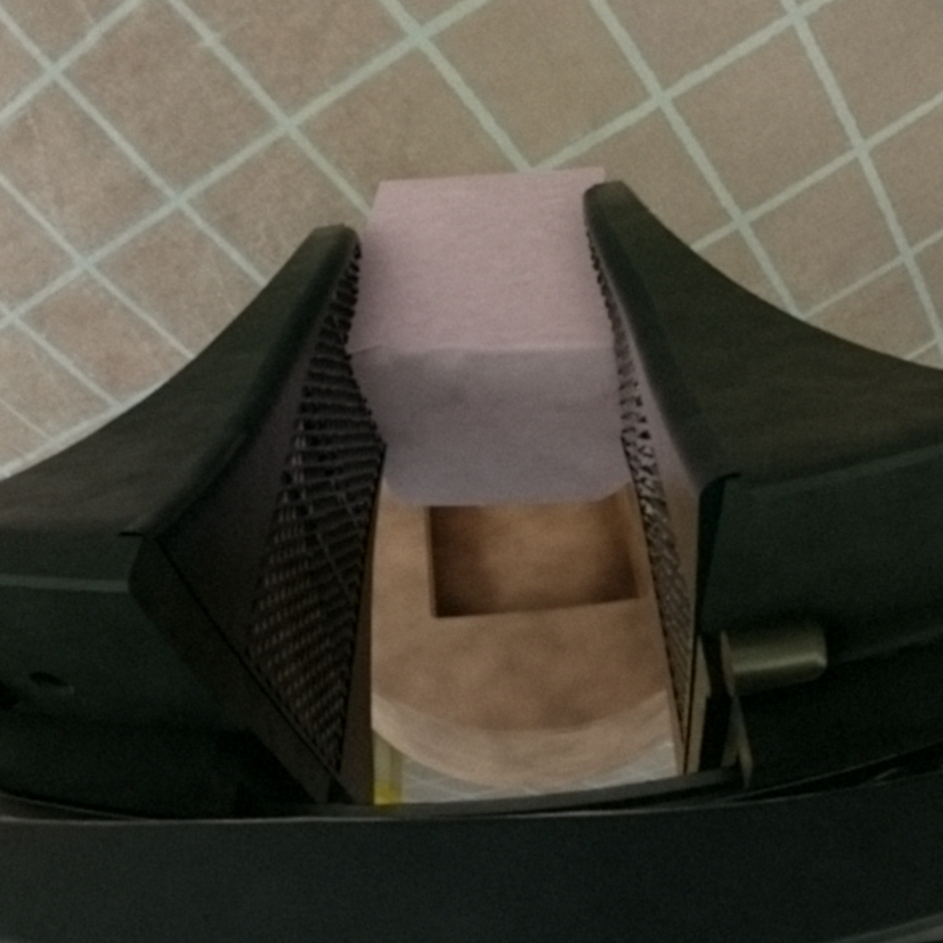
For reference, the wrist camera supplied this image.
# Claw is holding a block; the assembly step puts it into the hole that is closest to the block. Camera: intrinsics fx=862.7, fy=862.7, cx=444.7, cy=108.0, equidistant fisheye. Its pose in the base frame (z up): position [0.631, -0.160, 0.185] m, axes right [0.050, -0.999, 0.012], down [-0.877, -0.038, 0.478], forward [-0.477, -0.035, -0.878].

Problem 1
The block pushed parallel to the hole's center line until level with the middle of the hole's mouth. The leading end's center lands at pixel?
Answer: [525, 518]
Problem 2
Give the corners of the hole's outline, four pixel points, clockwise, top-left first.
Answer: [421, 446], [615, 427], [651, 596], [421, 619]
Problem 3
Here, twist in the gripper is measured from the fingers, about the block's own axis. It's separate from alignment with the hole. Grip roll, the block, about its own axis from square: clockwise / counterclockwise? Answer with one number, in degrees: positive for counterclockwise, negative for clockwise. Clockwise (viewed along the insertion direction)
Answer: -8
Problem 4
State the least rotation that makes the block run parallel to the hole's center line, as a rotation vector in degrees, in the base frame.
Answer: [0, -1, -6]
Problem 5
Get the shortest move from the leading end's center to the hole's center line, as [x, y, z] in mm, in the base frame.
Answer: [0.0, -0.2, 0.1]
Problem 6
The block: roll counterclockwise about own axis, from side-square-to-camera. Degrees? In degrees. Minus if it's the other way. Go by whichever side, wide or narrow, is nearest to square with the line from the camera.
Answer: -14
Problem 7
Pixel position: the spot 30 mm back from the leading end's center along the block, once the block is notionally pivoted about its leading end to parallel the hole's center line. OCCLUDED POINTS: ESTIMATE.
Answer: [508, 261]
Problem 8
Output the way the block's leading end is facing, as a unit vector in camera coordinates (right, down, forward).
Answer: [0.20, 0.87, 0.45]
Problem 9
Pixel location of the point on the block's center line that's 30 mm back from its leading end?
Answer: [484, 261]
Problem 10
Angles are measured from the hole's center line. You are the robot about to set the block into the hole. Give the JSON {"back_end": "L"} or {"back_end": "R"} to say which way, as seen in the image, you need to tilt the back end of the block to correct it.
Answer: {"back_end": "R"}
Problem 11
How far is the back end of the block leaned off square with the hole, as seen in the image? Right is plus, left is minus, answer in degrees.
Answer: -6°
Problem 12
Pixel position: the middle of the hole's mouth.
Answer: [526, 519]
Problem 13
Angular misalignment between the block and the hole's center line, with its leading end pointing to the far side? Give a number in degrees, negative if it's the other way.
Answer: -1
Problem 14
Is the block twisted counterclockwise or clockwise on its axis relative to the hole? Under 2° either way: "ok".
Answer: clockwise
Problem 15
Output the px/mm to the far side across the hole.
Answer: 4.6
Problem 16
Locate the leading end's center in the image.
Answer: [518, 412]
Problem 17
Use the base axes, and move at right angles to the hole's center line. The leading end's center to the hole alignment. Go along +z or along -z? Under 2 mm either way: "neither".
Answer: neither
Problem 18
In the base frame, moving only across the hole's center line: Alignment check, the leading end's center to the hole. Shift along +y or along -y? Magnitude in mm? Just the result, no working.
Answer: -y, 0.2 mm
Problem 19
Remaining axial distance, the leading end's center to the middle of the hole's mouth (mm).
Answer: 29.4 mm
